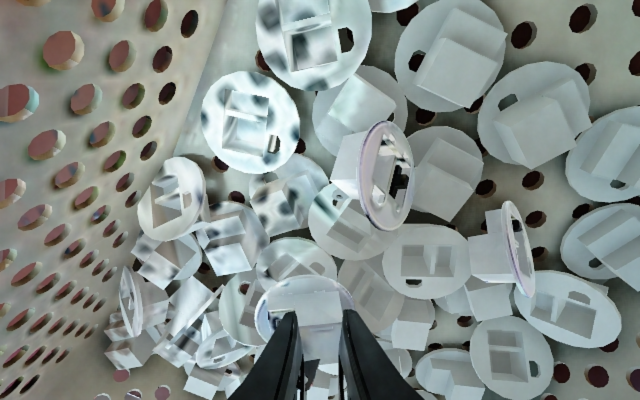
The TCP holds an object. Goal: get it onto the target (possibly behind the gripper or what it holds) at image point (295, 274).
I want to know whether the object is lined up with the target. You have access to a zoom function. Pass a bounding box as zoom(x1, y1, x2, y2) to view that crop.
zoom(180, 160, 410, 390)
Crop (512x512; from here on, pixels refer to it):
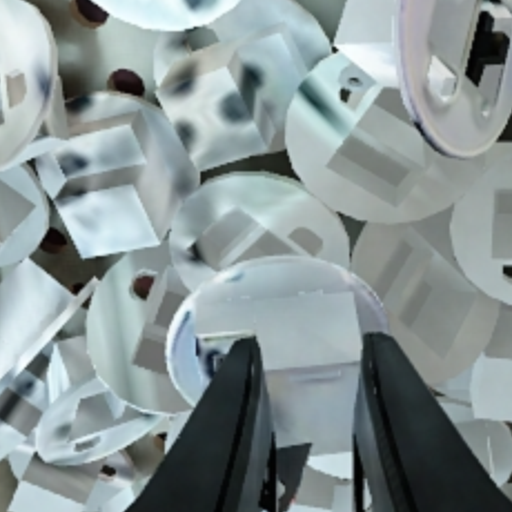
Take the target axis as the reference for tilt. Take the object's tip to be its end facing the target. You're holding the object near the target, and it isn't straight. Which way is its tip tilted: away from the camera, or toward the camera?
away
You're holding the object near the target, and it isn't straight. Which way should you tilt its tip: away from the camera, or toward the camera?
toward
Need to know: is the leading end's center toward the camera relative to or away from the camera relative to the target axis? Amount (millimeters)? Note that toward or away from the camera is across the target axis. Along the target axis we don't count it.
2.7 mm toward
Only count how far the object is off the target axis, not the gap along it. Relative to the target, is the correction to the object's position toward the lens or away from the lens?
Away from the lens
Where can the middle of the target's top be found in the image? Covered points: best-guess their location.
(258, 253)
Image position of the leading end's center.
(279, 338)
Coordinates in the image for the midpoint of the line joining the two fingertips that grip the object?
(308, 375)
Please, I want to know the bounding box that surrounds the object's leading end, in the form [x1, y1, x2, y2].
[168, 249, 386, 418]
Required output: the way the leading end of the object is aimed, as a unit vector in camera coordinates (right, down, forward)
[-0.10, -0.39, 0.91]
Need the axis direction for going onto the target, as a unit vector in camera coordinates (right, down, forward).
[0.11, -0.42, 0.90]
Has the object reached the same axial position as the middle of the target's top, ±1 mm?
no
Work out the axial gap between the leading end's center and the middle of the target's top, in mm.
21.2
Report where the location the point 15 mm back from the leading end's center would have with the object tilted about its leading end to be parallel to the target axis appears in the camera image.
(261, 423)
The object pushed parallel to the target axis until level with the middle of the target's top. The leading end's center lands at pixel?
(297, 251)
